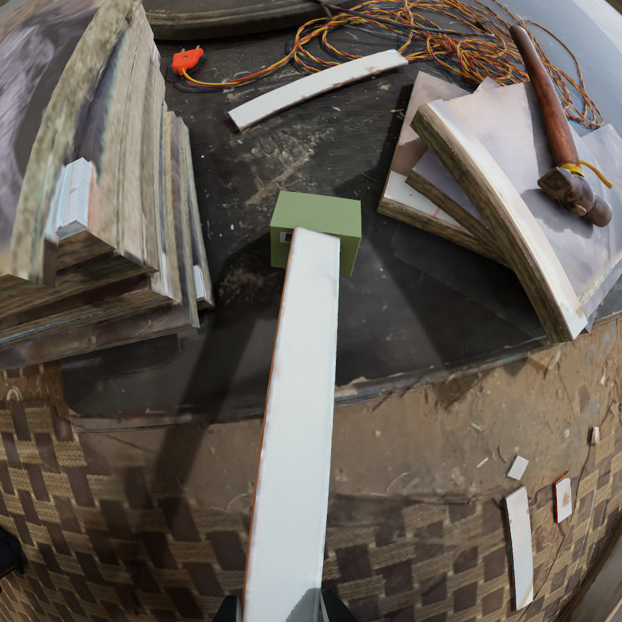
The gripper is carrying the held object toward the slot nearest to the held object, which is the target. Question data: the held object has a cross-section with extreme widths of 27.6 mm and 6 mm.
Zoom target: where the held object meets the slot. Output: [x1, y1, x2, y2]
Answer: [170, 150, 420, 400]
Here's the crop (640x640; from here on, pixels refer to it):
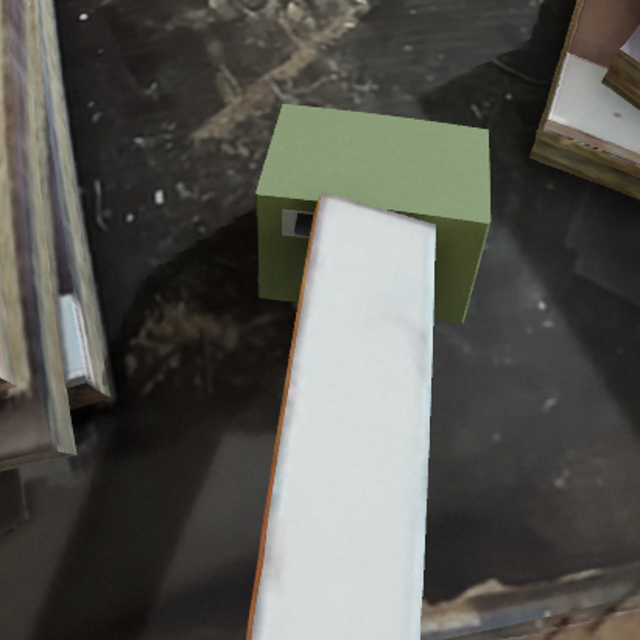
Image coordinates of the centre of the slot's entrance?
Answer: (353, 230)
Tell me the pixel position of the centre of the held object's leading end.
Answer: (375, 216)
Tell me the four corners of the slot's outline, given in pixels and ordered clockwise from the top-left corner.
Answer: (293, 212), (415, 227), (411, 249), (293, 234)
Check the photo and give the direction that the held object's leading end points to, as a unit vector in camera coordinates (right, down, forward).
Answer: [0.08, -0.82, 0.56]
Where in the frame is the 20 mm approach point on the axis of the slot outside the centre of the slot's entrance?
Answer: (343, 291)
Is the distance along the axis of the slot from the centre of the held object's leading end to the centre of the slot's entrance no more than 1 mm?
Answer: yes
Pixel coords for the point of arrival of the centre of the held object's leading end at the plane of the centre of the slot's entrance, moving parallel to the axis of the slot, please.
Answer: (375, 214)
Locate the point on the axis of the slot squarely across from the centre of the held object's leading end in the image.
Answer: (353, 232)
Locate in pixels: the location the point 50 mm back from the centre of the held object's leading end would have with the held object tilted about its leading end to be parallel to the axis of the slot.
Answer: (352, 389)
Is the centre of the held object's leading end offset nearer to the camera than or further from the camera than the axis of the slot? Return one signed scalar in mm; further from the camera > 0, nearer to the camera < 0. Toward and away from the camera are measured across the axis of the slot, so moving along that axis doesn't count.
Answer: -6.0
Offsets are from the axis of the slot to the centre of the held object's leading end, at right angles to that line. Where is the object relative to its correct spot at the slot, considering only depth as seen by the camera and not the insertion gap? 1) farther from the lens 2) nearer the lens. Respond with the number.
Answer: 2
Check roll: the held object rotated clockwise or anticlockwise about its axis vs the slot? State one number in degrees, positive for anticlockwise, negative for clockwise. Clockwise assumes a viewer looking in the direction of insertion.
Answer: -13
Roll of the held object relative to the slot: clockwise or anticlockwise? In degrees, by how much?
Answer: clockwise, 13°
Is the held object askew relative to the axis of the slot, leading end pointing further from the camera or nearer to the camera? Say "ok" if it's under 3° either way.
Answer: ok
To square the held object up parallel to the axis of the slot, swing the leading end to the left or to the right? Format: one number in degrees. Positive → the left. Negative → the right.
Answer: -1
